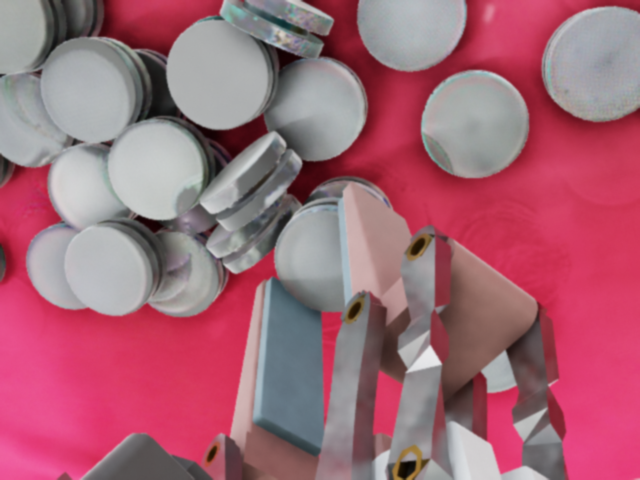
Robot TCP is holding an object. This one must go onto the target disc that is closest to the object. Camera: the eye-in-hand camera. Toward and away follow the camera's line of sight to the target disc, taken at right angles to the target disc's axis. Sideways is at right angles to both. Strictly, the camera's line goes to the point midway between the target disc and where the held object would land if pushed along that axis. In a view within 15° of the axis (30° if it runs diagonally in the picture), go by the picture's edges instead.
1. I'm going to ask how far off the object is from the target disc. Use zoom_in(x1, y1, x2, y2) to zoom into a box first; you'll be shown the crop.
zoom_in(240, 150, 440, 350)
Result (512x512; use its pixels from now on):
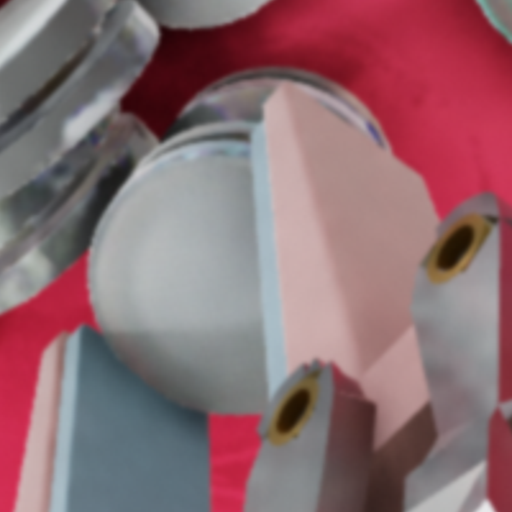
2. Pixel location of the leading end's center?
(243, 249)
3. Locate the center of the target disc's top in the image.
(264, 208)
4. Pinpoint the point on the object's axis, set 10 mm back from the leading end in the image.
(229, 279)
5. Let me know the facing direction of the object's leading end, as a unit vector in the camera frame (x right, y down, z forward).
[0.18, -0.35, 0.92]
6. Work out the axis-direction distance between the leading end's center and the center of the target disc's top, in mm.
18.4
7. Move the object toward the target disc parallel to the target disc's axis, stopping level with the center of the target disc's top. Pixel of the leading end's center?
(265, 207)
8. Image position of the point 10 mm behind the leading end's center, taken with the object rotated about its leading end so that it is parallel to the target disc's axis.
(230, 275)
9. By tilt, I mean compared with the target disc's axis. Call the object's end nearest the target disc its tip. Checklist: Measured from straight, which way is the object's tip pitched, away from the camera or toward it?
The tip is pitched 3° toward the camera.
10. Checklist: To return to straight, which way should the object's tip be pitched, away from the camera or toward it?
The tip should be pitched 3° away from the camera.
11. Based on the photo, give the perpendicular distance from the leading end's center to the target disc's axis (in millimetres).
0.2
